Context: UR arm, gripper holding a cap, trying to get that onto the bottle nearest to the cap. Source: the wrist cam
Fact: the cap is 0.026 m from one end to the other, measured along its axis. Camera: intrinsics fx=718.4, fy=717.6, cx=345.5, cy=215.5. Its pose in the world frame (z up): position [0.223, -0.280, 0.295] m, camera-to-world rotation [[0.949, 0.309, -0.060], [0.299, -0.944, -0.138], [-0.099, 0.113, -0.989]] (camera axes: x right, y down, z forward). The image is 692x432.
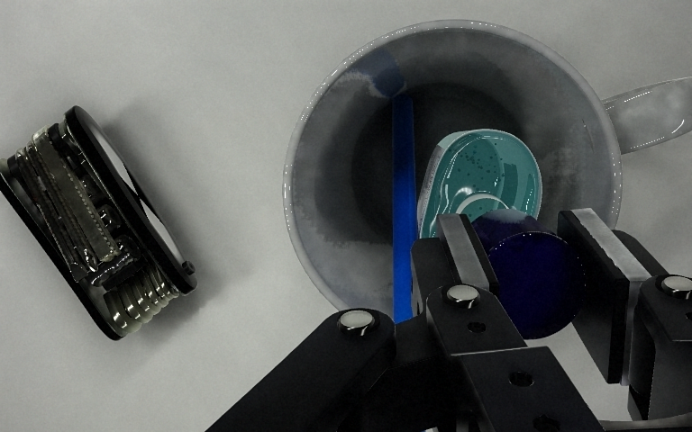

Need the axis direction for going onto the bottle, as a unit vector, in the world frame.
[0.00, 0.00, -1.00]

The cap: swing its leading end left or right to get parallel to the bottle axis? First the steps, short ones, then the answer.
Leading end at (503, 254)
20 mm back along its center line: (523, 278)
If it were straight, that would be at (514, 269)
The difference has a component of 9.7 px right
At about 4.83 px/mm, that's 9.7 / 4.83 = 2.0 mm
Its rear end leans asin(2.0 / 20) = 6° that way, so its leading end points left
=> Right

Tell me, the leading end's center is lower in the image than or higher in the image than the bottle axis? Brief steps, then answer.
Leading end at (503, 254), bottle at (480, 221)
Gap along the axis ≈ 26.5 mm
Pushed straight on, it lands at (492, 238)
Its miss has a component of 16.2 px down in the image
Scale that way ≈ 3.61 px/mm
Offset = 16.2 / 3.61 = 4.5 mm
=> Lower

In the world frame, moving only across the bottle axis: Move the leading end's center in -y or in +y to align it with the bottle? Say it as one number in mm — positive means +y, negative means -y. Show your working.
Move right ≈ -3.2 mm, along [0.95, 0.30, 0.00]
Move down in the image ≈ -4.5 mm, along [0.30, -0.95, 0.00]
y: -3.2 × 0.3 + -4.5 × -0.95 = 3.3 mm
=> 3.3

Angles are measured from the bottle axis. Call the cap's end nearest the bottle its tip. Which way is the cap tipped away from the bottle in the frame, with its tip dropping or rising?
rising

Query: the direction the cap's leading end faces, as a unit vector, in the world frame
[-0.12, 0.06, -0.99]

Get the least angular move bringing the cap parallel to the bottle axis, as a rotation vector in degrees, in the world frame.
[-3, -7, 0]

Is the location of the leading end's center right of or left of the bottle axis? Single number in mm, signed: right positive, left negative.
3.2

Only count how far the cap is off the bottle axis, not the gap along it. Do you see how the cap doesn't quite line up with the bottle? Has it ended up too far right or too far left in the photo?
It's ended up too far right.

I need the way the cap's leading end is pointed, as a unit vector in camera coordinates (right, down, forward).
[0.00, -0.21, 0.98]

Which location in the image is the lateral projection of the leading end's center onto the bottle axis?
(490, 235)
